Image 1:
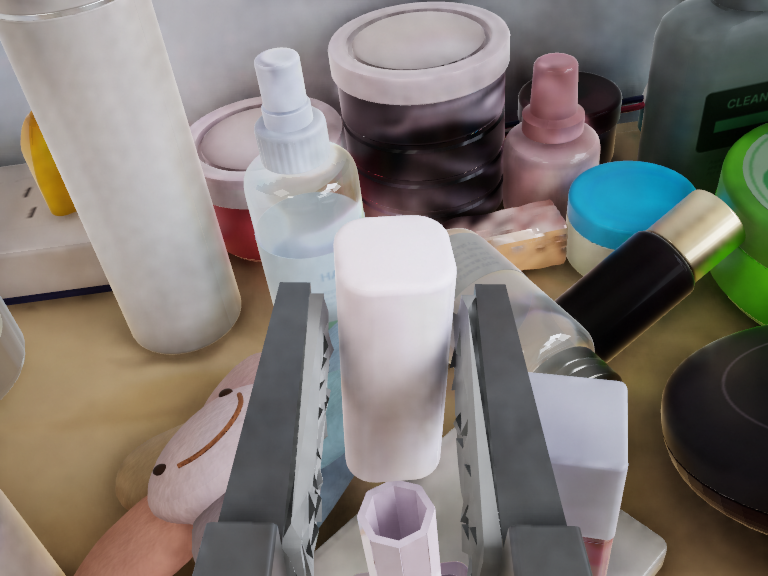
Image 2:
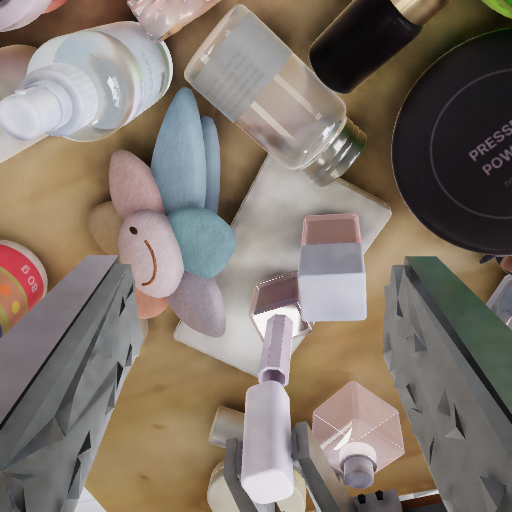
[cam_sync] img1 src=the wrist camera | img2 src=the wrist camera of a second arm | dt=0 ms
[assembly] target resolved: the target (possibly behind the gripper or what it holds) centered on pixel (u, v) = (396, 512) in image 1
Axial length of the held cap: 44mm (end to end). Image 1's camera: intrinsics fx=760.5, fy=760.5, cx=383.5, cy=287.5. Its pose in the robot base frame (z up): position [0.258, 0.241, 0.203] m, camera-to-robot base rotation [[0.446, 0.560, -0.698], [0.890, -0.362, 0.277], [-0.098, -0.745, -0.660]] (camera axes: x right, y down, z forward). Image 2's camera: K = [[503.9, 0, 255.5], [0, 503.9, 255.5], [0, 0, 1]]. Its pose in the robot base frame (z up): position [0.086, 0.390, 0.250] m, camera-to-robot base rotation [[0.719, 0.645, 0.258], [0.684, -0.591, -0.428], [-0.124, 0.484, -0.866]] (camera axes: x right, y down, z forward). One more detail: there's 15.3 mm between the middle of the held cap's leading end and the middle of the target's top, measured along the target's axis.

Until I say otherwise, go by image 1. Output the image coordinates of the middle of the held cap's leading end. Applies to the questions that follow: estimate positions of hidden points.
[391, 442]
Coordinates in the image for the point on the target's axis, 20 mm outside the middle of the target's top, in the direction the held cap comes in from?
[385, 445]
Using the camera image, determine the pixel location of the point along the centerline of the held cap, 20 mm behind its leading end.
[392, 365]
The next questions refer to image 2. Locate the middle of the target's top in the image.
[273, 378]
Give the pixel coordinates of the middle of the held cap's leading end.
[267, 396]
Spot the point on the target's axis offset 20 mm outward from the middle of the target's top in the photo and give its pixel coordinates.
[268, 412]
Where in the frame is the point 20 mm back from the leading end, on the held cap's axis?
[267, 434]
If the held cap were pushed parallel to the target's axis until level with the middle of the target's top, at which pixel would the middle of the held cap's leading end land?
[271, 371]
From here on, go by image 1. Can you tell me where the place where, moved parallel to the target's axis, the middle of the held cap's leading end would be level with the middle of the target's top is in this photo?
[398, 492]
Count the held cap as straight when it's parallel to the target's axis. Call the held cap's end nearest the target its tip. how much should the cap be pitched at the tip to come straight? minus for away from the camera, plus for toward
+2°
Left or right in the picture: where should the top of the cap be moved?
Left
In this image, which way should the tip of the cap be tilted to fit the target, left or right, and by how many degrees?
Right, 6 degrees
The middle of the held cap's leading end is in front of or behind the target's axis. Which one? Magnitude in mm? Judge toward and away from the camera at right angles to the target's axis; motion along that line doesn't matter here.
4.1 mm behind
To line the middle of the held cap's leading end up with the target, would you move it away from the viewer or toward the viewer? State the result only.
toward
